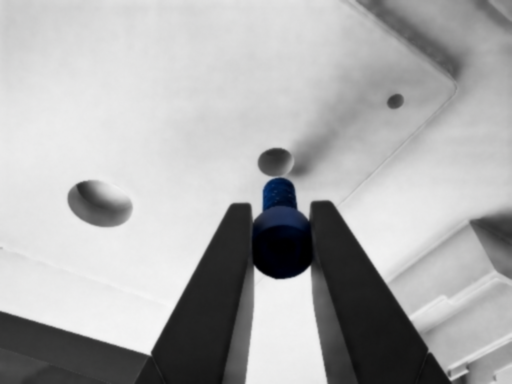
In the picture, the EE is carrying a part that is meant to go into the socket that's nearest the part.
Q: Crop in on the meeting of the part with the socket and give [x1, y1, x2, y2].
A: [140, 90, 380, 330]
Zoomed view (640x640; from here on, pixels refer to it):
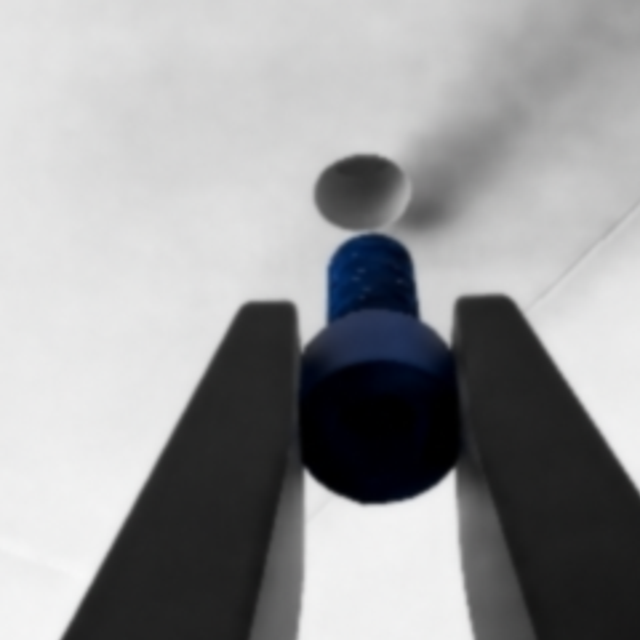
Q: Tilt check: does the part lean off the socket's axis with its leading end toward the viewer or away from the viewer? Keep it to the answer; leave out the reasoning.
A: away
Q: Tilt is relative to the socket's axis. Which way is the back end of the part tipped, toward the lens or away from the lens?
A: Toward the lens
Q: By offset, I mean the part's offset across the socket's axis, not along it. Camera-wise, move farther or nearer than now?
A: Nearer
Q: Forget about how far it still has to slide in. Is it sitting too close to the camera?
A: No
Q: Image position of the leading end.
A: (370, 270)
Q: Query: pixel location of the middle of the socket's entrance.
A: (362, 194)
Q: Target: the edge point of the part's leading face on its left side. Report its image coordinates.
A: (327, 273)
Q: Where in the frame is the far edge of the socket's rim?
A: (365, 231)
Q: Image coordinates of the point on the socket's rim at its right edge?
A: (409, 190)
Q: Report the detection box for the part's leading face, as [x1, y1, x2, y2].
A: [327, 230, 413, 308]
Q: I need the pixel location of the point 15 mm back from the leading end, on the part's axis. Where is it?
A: (374, 347)
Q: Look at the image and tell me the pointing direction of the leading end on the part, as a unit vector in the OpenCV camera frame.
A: [0.03, -0.43, 0.90]
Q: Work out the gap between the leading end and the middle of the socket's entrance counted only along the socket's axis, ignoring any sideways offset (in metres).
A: 0.005
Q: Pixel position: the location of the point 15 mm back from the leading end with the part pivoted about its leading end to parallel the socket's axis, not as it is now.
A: (379, 385)
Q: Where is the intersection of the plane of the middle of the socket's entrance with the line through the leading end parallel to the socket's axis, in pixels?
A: (367, 234)
